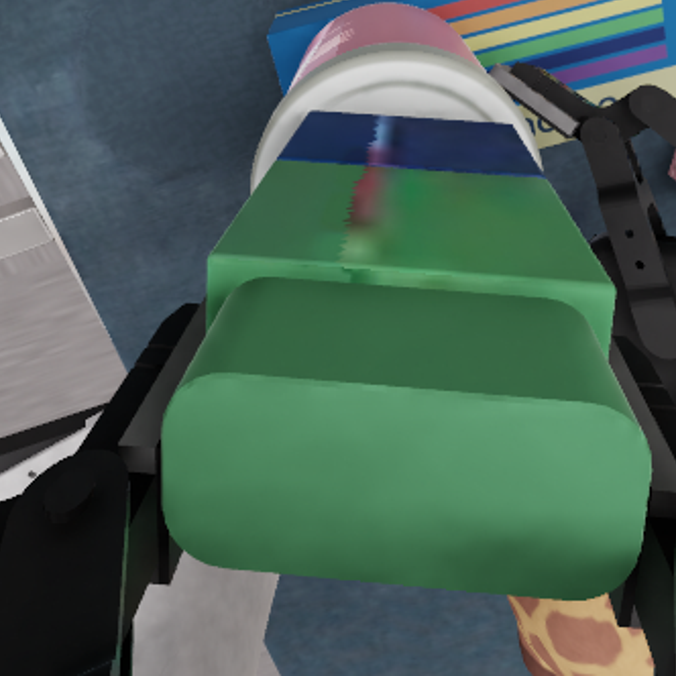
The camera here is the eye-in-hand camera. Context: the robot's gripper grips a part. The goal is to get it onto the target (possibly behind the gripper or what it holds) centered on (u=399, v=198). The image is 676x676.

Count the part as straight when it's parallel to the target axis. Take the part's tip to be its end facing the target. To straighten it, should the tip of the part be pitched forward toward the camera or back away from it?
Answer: The tip should be pitched forward toward the camera.
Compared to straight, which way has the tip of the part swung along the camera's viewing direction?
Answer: Away from the camera
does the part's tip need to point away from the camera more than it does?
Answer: no
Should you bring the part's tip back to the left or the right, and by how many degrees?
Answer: The left, 4°
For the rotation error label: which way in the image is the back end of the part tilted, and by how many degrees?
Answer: Left, 4°
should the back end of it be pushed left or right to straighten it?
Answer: right
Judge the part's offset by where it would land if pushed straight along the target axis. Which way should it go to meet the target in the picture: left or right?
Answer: Left
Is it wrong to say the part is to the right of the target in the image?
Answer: No
